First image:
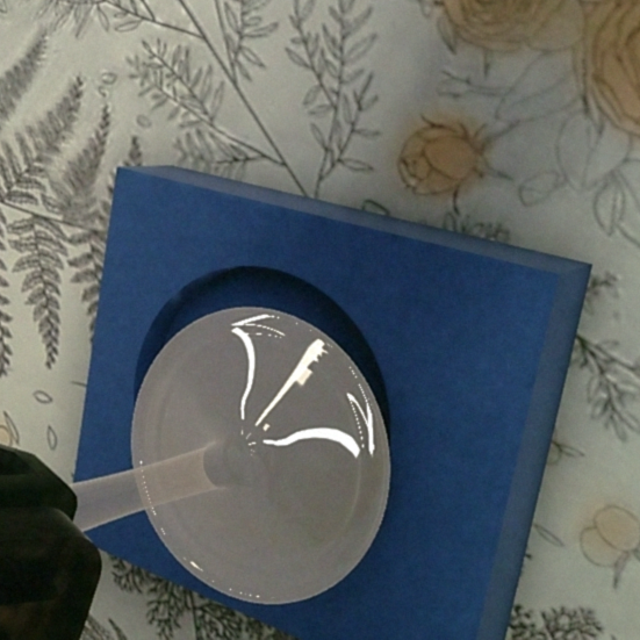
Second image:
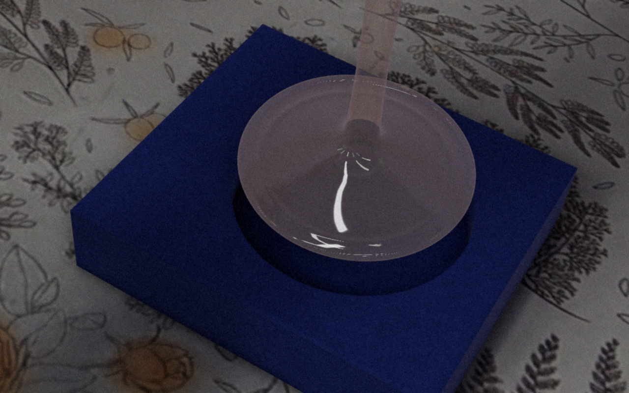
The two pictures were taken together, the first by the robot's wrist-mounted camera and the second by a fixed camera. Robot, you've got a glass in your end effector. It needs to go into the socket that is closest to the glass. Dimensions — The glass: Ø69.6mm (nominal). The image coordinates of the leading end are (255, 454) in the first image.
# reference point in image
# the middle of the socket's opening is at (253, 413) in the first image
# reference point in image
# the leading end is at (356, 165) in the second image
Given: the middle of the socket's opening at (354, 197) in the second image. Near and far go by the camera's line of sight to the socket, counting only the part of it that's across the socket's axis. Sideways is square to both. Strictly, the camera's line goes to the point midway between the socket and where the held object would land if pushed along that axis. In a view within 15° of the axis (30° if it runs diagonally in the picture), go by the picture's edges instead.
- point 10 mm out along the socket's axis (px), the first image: (231, 421)
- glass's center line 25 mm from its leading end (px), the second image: (365, 107)
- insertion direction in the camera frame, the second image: [-0.09, 0.66, 0.74]
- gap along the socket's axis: 3 mm
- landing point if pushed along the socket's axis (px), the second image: (355, 173)
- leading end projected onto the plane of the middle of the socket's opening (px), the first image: (263, 451)
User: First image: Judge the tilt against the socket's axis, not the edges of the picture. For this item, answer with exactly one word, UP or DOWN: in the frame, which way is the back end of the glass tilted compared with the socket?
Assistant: UP
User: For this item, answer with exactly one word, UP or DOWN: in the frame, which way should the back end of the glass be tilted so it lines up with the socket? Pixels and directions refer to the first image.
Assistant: DOWN
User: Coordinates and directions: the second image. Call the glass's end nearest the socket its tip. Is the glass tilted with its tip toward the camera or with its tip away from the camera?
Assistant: It's tilted 4° with its tip away from the camera.
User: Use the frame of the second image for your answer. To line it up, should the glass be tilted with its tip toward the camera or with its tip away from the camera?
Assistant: Tilt it 4° with its tip toward the camera.
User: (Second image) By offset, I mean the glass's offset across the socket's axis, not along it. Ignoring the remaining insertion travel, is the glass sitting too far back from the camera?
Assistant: Yes.
